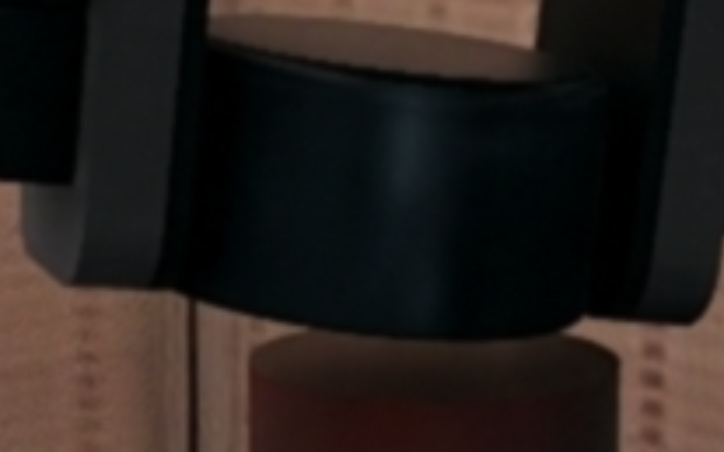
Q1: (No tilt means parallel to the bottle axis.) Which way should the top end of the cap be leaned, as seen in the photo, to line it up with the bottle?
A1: Left

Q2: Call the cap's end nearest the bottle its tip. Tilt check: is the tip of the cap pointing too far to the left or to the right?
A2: left

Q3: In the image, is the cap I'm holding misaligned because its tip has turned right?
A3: No

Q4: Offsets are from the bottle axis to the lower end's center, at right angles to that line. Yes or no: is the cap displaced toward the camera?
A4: No

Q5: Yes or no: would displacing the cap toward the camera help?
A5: Yes

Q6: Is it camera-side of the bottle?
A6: No.

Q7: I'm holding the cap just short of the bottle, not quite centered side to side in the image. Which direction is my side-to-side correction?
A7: Rightward.
